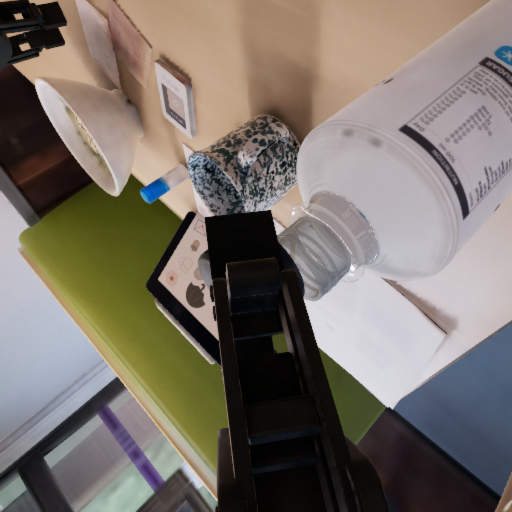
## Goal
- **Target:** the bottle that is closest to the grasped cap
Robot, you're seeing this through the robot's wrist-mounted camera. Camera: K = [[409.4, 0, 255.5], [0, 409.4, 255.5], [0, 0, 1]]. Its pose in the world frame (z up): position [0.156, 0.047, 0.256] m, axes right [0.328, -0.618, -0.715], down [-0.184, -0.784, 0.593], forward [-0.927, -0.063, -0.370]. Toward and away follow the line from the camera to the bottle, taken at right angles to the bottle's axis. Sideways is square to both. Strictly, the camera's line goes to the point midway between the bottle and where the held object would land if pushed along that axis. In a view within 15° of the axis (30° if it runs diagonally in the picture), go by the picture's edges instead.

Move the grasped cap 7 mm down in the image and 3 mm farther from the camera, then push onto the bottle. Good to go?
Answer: Yes. It's already straight, so go ahead.
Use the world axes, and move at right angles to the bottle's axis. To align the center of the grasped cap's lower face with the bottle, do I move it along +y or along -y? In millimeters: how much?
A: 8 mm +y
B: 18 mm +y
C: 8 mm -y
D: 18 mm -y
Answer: C
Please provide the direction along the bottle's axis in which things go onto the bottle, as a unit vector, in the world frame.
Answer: [0.00, 0.00, -1.00]
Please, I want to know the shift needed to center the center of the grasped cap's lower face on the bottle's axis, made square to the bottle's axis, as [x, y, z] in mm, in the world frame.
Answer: [-2.4, -7.7, 0.0]
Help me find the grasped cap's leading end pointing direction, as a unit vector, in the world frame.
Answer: [0.00, -0.01, -1.00]
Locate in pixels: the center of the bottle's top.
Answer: x=292, y=272
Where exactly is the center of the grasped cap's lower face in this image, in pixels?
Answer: x=269, y=262
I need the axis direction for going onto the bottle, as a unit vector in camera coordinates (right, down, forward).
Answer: [0.71, -0.59, 0.37]
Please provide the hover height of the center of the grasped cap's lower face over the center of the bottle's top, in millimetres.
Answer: 5
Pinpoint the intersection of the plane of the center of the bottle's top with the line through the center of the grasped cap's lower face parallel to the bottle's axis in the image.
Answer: x=280, y=252
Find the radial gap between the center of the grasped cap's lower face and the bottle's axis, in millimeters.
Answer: 8
